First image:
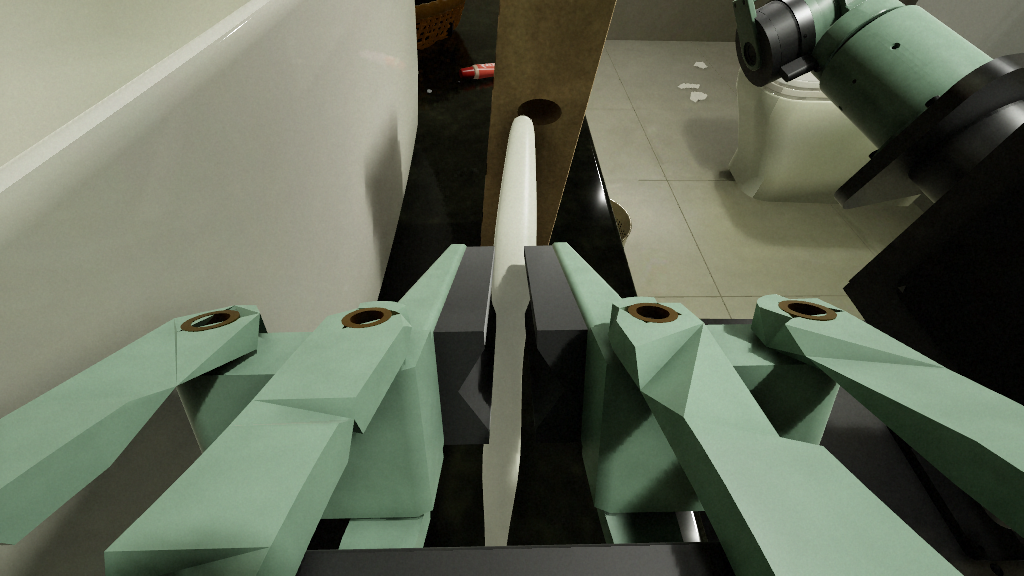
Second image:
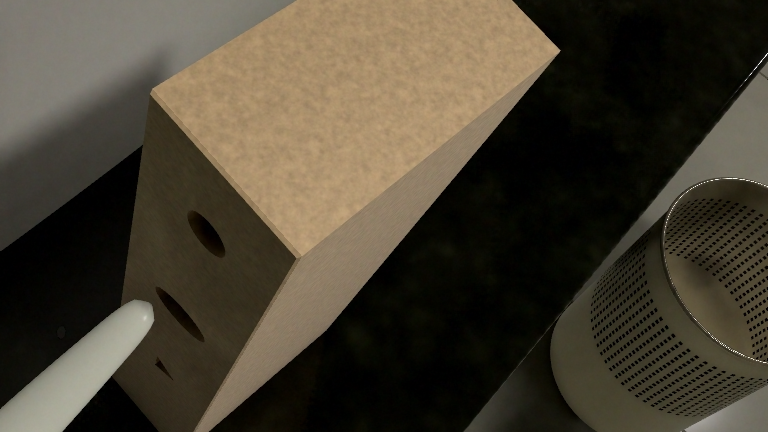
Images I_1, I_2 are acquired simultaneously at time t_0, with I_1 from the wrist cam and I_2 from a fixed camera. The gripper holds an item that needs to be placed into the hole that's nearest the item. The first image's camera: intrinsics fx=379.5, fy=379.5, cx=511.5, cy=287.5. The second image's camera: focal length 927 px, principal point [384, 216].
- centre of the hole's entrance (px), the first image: [539, 112]
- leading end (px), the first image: [523, 115]
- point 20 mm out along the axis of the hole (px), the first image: [538, 146]
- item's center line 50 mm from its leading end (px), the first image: [513, 269]
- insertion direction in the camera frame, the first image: [0.05, -0.78, 0.63]
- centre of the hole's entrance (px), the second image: [179, 314]
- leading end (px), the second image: [150, 304]
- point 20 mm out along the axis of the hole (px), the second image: [91, 382]
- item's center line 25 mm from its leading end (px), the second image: [54, 398]
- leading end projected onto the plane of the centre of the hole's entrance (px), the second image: [162, 295]
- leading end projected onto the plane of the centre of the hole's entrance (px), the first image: [523, 111]
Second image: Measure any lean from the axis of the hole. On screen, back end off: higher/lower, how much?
Lower, 7.4°
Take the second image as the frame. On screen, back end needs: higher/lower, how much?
Higher, 7.4°
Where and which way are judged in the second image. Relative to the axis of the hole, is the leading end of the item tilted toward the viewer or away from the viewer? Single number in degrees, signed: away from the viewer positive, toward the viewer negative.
-27.1
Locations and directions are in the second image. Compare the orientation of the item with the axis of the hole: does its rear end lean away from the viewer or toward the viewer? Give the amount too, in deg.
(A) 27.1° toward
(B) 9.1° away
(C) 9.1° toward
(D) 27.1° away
D
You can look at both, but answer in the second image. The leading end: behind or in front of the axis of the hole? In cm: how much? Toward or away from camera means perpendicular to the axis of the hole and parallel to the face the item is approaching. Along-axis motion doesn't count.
behind, 0.14 cm
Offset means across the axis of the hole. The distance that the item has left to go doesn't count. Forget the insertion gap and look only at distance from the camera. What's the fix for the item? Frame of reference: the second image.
Move it toward the camera.
